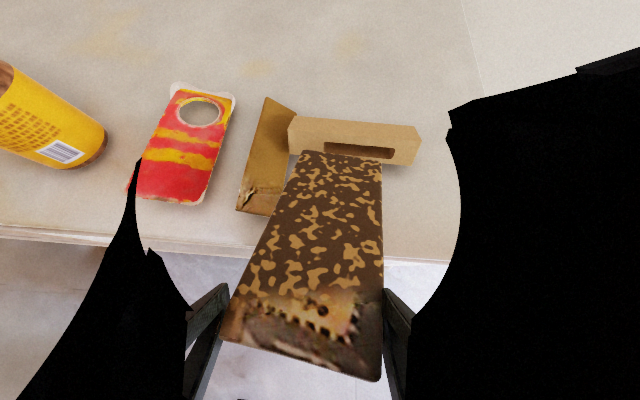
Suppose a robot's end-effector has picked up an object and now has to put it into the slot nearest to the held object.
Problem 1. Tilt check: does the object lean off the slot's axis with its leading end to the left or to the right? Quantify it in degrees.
right, 6 deg
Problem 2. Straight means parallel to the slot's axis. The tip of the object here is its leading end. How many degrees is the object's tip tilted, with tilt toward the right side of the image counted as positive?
6°
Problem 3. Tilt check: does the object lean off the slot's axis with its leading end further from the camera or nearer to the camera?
nearer
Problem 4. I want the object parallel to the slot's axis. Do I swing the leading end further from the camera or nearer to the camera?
further
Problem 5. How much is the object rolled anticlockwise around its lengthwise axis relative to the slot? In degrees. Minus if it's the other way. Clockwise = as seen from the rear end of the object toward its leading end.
-1
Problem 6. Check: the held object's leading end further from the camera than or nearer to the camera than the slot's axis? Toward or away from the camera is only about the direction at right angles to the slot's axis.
nearer
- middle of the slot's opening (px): [357, 150]
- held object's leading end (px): [341, 158]
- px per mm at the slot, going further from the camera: 0.8
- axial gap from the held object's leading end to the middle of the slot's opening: 2.9 cm
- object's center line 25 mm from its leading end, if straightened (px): [340, 173]
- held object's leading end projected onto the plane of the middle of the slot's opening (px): [342, 144]
